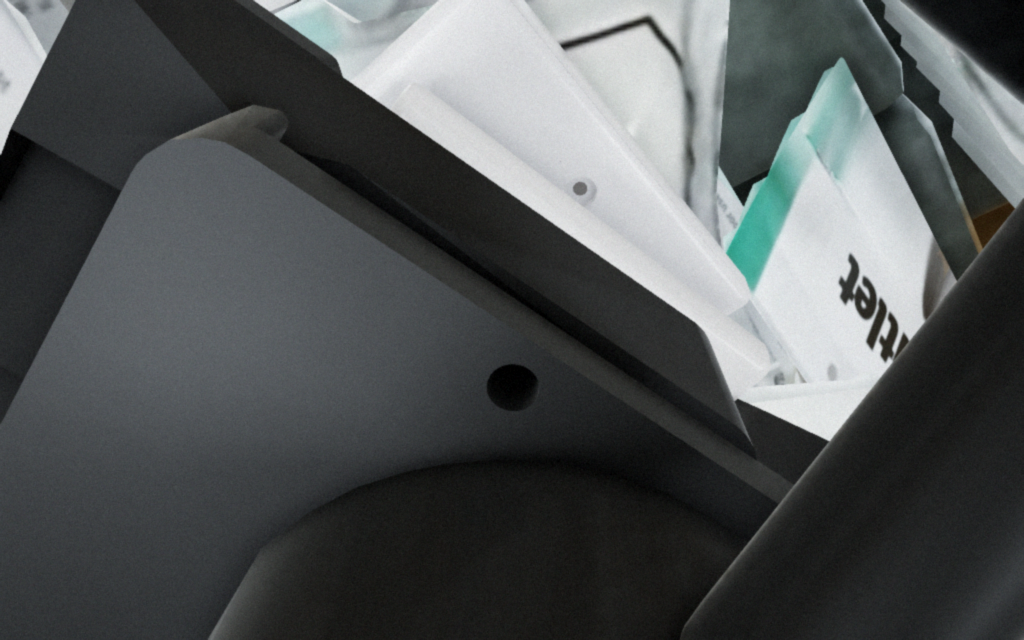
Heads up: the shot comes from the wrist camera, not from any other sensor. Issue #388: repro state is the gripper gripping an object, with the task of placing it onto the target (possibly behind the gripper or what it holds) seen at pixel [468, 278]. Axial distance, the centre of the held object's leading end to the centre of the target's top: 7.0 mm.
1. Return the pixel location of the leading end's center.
(473,363)
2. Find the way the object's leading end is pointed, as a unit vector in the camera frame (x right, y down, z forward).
[0.14, -0.53, 0.84]
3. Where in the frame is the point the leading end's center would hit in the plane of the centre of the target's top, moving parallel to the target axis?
(476,344)
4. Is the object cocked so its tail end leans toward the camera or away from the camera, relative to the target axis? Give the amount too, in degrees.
0 degrees
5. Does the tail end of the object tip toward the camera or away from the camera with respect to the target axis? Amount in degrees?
0 degrees
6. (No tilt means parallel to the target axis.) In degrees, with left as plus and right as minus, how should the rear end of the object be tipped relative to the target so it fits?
-5°
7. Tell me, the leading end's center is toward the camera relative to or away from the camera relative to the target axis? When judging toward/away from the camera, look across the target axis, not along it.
away
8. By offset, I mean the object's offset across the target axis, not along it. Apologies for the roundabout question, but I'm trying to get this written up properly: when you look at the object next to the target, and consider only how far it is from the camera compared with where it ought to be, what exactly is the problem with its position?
It's too far from the camera
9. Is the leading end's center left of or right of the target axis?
right
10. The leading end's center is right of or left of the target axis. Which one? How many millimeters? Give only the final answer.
right, 4 mm
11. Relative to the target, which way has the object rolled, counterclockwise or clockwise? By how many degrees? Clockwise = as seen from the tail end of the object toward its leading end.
counterclockwise, 13 degrees
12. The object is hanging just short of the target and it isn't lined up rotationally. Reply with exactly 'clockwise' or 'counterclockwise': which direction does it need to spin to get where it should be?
clockwise
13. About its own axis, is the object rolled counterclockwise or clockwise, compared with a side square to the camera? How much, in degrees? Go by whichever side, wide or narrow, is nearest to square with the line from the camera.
clockwise, 21 degrees
